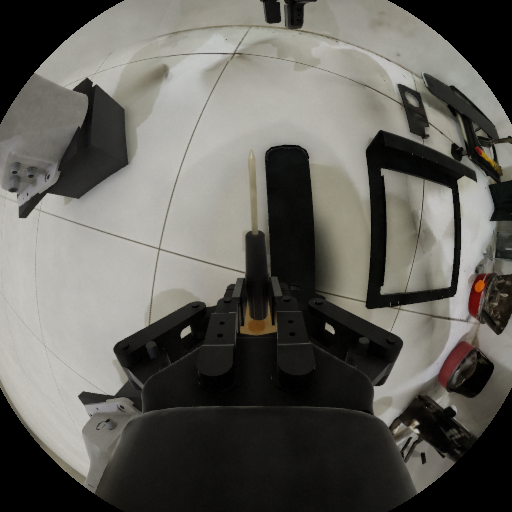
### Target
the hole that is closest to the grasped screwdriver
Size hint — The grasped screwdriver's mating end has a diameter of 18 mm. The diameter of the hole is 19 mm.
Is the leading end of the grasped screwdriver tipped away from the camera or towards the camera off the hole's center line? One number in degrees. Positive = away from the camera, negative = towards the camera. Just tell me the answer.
8

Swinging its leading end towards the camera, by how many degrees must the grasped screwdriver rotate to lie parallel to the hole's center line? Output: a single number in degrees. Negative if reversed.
8

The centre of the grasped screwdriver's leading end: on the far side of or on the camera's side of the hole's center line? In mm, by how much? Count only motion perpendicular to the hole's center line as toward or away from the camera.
camera's side, 6 mm

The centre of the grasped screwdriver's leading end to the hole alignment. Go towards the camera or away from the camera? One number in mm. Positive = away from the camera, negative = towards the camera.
6

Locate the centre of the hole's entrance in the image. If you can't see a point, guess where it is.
[256, 325]

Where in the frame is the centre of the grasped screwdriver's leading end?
[258, 314]

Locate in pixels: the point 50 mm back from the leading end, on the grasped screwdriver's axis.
[256, 271]

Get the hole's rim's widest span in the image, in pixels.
19 px

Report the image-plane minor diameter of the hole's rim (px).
13 px

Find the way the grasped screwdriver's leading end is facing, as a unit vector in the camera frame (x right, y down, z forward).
[0.04, 0.83, 0.55]

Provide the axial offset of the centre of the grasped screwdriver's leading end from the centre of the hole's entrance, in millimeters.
21 mm

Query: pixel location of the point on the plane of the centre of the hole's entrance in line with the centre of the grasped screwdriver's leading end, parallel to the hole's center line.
[259, 330]

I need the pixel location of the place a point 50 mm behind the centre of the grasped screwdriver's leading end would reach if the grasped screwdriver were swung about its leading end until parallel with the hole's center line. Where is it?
[256, 266]
